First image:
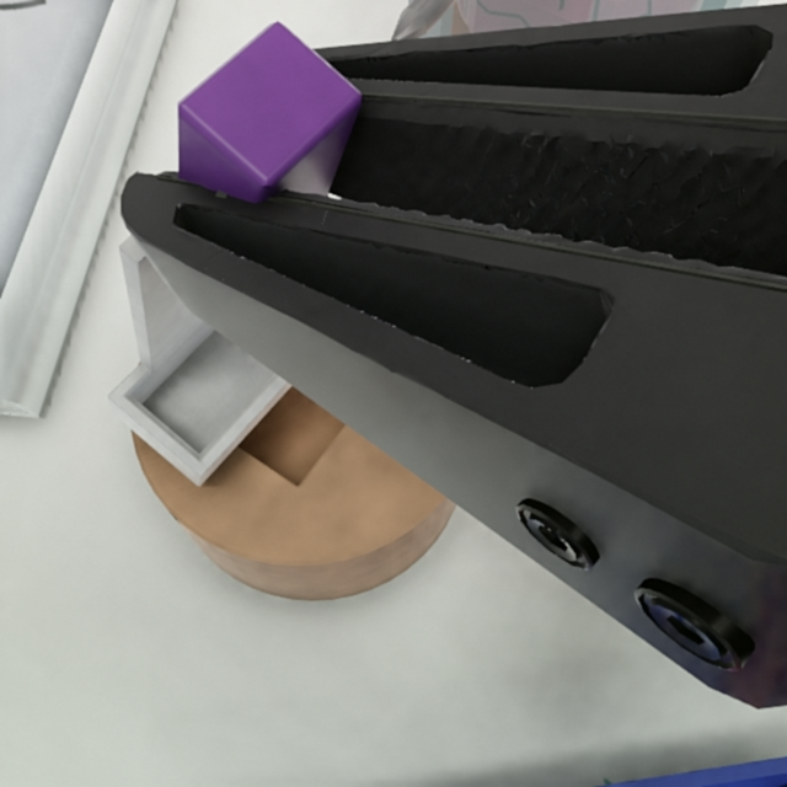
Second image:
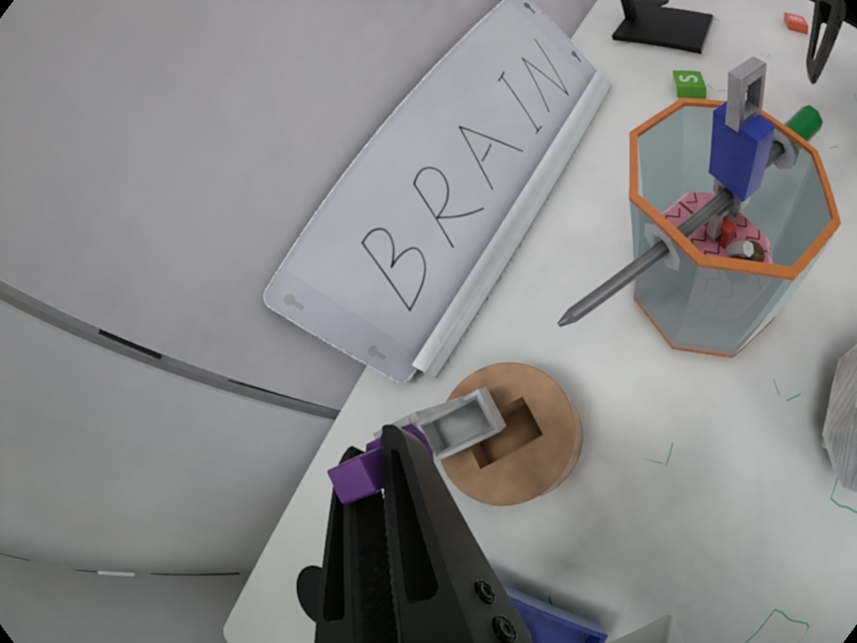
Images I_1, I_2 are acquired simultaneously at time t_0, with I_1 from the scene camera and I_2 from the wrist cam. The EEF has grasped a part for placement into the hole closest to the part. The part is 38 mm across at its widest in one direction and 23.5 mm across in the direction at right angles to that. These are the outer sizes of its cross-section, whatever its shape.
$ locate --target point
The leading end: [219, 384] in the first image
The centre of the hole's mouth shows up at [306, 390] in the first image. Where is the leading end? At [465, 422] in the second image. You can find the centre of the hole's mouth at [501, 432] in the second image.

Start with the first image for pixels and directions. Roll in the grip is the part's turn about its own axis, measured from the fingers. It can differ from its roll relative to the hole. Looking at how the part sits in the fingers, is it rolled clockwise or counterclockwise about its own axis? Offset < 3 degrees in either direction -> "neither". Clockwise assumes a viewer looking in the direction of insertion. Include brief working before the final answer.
Across its leading end, its midline runs from [178, 348] to [260, 419]
Square in the fingers, that would run from [175, 352] to [263, 416]
So it's rolled about 5° clockwise
So: Clockwise
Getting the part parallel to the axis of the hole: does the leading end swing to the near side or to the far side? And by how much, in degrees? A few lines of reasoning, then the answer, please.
Leading end at [219, 384]
50 mm back along its center line: [233, 307]
If it were straight, that would be at [160, 245]
The difference has a component of 69.9 px to the near side
At about 5.36 px/mm, that's 69.9 / 5.36 = 13.0 mm
Its rear end leans asin(13.0 / 50) = 15° that way, so its leading end points to the far side
So: Near side, 15 degrees
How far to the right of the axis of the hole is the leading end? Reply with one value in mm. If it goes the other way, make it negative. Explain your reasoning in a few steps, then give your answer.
Leading end at [219, 384], hole at [306, 390]
Gap along the axis ≈ 9.6 mm
Pushed straight in, it lands at [227, 403]
Its miss has a component of 79.3 px left
Scale that way ≈ 4.49 px/mm
Offset = 79.3 / 4.49 = 17.7 mm
So: -17.7
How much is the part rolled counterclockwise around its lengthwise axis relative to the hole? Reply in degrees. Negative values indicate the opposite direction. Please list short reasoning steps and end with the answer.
Across its leading end, its midline runs from [178, 348] to [260, 419]
Matched to the hole, that would run from [176, 351] to [262, 417]
So it's rolled about 3° clockwise
So: -3
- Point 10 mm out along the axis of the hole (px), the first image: [302, 370]
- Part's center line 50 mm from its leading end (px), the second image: [429, 441]
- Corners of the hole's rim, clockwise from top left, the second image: [462, 430], [522, 395], [543, 434], [480, 469]
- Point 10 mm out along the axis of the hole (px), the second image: [495, 431]
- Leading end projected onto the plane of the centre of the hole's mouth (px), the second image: [472, 424]
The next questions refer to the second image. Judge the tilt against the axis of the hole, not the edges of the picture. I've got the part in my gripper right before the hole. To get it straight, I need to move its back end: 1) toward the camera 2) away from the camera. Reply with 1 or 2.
2
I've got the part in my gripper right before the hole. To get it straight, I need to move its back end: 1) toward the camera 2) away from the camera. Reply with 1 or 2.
2
